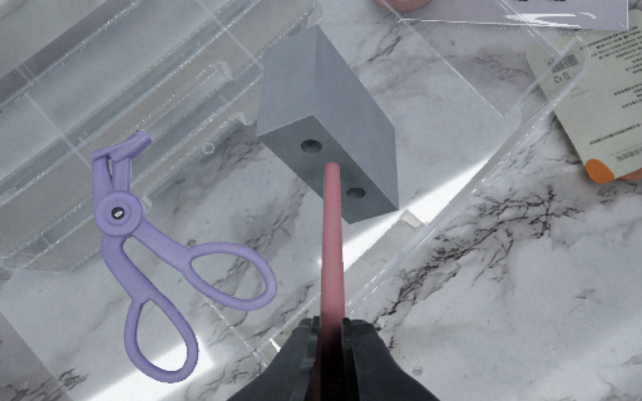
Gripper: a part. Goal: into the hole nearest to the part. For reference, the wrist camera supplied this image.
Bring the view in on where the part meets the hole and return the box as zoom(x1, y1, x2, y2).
zoom(210, 100, 370, 260)
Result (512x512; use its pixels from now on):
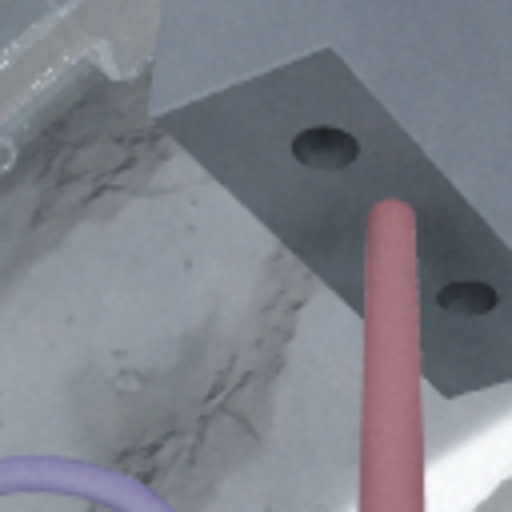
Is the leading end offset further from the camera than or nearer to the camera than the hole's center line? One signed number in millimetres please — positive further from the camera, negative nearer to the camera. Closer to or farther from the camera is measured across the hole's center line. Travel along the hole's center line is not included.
2.5
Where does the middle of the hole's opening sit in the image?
[325, 148]
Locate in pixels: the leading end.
[390, 209]
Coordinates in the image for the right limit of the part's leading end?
[414, 210]
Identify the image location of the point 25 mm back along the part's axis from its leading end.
[391, 432]
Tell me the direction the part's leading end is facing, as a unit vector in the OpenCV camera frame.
[0.01, -0.83, 0.55]
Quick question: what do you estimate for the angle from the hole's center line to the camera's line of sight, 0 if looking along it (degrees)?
51°
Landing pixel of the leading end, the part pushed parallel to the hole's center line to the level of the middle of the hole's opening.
[391, 167]
